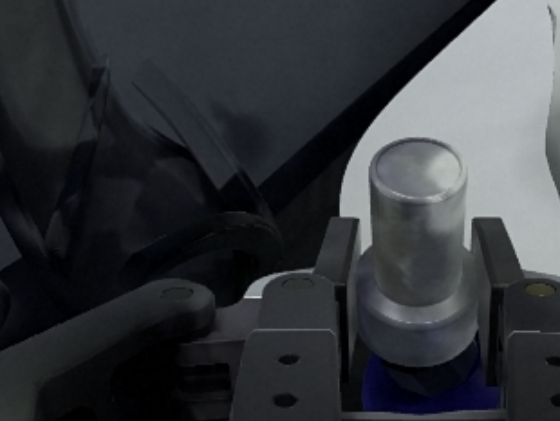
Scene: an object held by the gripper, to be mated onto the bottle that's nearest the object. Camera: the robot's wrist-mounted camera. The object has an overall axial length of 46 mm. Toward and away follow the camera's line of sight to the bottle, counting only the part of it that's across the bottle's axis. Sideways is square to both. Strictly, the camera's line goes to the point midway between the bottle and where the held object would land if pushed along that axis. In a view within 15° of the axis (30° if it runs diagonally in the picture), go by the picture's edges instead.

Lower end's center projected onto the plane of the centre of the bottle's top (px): [426, 328]
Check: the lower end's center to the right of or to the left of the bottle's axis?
Right
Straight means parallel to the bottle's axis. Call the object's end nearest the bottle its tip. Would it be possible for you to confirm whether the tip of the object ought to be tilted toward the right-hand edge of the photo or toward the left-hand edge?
It ought to be tilted toward the right-hand edge.
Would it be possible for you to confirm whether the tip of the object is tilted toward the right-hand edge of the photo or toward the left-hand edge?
It is tilted toward the left-hand edge.
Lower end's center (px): [417, 315]
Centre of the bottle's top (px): [417, 332]
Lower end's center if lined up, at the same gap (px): [407, 319]
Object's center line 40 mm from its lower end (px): [418, 190]
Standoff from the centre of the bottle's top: 6.0 mm
